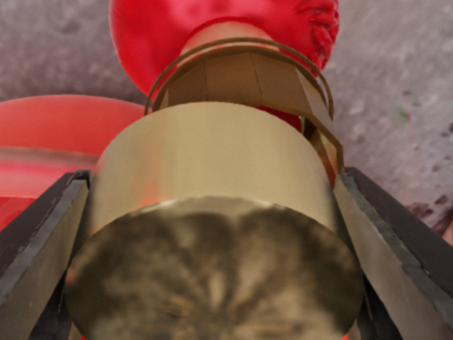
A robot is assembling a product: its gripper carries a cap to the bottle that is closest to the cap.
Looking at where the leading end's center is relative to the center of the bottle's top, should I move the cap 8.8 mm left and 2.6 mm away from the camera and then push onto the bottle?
Not yet. That move goes the wrong way. Shift the cap 8.8 mm right and 2.6 mm away from the camera. Then guide it straight on.
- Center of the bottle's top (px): [249, 179]
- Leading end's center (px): [208, 194]
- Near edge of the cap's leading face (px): [195, 100]
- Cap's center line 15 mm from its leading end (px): [211, 263]
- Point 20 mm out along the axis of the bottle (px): [264, 266]
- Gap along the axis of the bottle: 5.3 mm
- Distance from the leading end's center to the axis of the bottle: 9.2 mm
